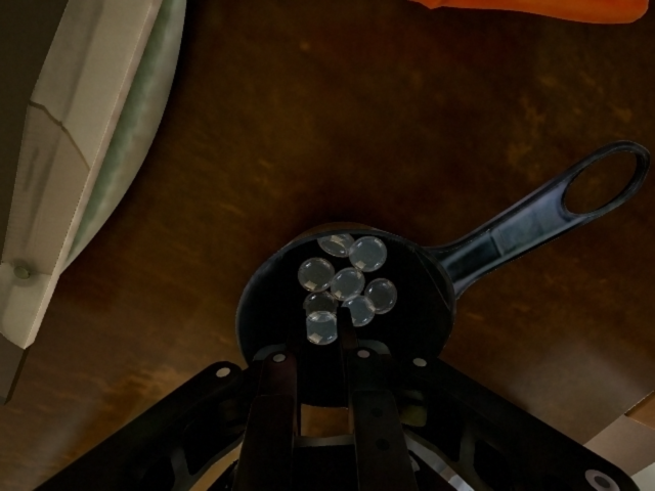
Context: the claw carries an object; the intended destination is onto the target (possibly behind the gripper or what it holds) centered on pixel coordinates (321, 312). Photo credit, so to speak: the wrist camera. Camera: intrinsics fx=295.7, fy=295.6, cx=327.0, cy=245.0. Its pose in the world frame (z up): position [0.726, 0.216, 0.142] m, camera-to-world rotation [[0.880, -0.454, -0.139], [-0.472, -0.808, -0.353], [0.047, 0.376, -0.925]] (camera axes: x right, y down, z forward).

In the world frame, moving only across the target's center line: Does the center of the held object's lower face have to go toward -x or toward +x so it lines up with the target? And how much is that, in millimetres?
2.0 mm +x
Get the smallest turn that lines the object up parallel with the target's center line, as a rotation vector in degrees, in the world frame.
[1, 0, 0]
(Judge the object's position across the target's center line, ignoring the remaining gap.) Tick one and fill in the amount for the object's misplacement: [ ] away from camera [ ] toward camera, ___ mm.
Away from camera, 4.8 mm
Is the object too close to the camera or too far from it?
Too far
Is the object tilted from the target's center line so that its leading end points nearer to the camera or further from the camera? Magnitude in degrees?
1° further
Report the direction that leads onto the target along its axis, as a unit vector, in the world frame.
[0.00, 0.00, -1.00]
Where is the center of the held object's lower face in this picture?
[321, 323]
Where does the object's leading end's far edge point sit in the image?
[322, 337]
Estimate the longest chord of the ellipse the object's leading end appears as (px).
35
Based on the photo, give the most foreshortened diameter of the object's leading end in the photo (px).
29
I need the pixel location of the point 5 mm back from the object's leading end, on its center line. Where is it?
[322, 329]
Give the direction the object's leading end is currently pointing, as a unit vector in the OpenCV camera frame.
[-0.03, -0.36, 0.93]
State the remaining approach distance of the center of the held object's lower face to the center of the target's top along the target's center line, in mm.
3.0 mm
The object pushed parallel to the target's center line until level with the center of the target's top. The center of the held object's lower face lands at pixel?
[321, 320]
